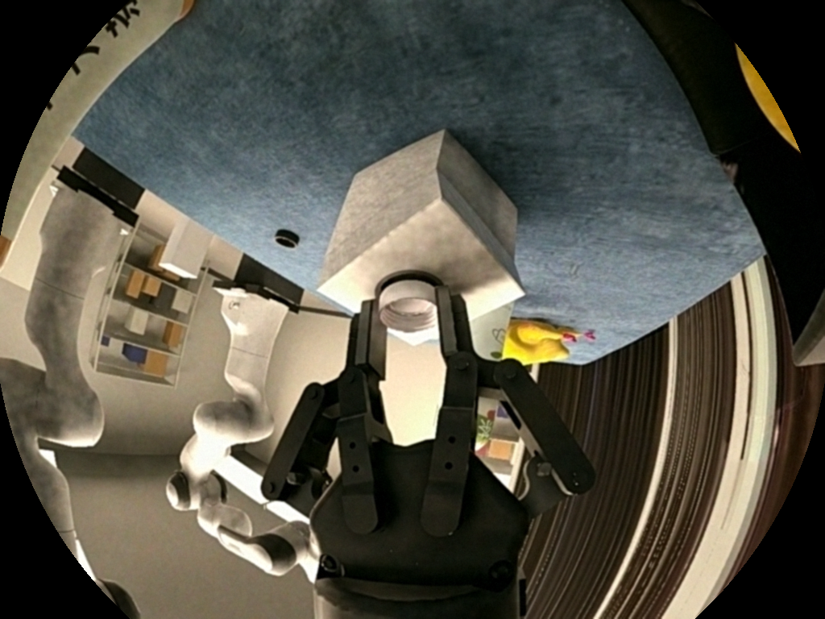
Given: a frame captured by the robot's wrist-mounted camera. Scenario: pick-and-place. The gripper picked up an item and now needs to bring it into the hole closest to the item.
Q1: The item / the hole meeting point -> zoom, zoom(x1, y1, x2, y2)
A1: zoom(340, 230, 460, 350)
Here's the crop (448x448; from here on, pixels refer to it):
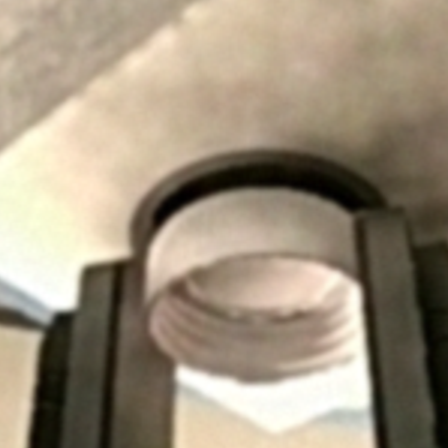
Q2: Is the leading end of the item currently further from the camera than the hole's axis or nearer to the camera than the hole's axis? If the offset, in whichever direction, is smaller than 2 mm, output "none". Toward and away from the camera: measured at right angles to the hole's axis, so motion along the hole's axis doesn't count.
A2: none
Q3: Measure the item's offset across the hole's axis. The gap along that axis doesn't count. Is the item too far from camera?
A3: Yes
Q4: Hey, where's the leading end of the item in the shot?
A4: [261, 258]
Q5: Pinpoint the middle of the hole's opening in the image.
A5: [262, 243]
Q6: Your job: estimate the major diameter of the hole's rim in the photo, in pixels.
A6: 231 px
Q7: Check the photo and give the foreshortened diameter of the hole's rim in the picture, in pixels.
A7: 147 px
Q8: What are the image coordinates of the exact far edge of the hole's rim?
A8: [263, 311]
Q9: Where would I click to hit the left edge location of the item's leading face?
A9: [149, 260]
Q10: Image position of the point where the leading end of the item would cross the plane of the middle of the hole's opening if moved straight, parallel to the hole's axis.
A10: [261, 250]
